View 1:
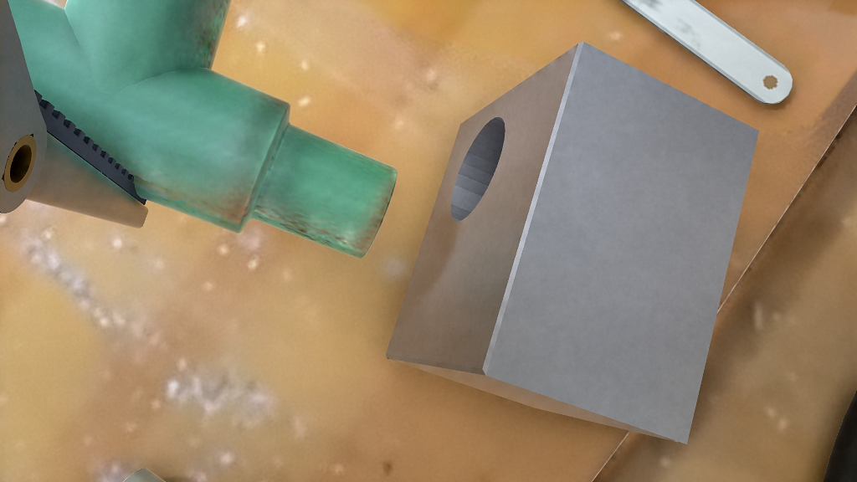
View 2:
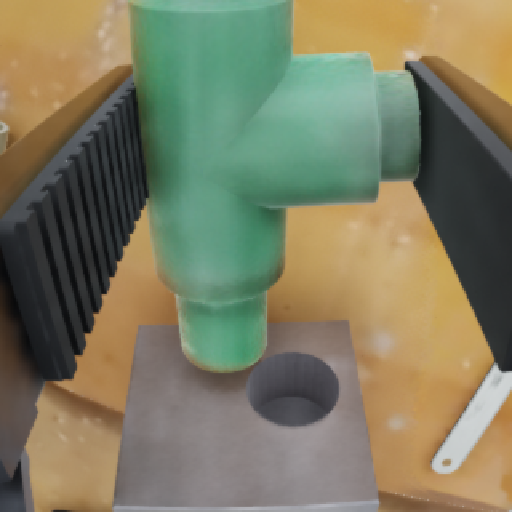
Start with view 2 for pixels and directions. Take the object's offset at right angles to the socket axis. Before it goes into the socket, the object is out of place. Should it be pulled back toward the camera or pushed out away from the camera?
Pulled back
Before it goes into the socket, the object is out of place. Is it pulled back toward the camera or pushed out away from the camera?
Pushed out
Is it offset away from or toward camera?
Away
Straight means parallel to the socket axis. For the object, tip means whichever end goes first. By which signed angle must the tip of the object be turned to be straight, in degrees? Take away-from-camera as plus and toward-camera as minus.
+4°
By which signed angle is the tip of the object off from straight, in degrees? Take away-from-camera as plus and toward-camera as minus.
-4°
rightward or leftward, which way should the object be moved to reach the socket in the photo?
rightward
